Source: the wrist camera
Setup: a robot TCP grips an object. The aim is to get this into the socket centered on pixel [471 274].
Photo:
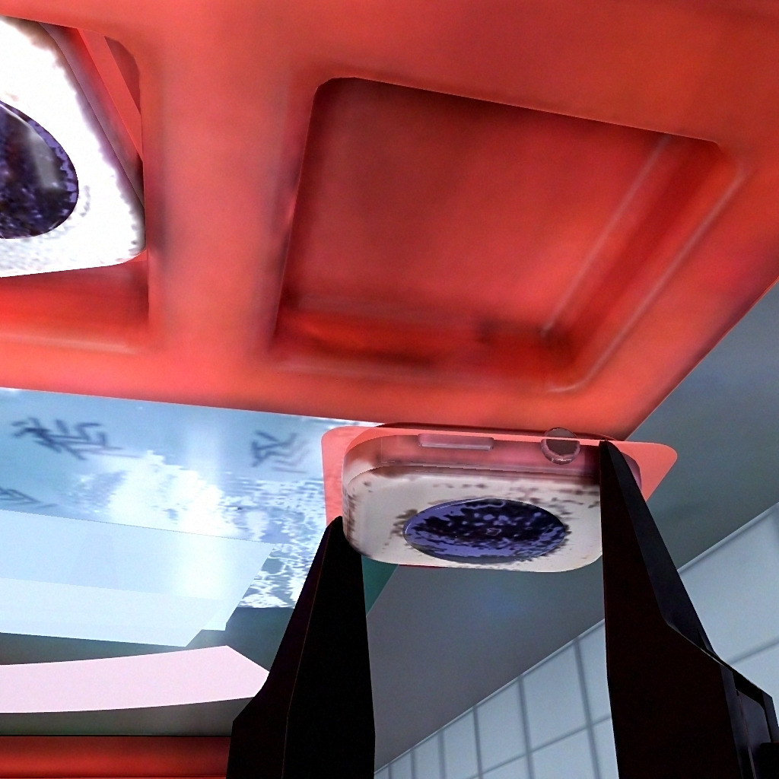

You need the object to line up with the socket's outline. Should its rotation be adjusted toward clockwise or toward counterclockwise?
It should be adjusted toward clockwise.
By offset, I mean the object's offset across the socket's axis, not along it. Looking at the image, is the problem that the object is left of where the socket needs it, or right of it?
It's left of it.
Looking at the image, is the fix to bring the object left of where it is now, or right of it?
The fix is to bring it right.
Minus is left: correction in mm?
1.9 mm
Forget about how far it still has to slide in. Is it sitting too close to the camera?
No
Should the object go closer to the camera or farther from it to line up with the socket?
Closer
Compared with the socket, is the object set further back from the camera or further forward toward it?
Further back
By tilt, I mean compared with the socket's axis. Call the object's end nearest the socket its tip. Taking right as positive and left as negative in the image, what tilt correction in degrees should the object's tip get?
-4°
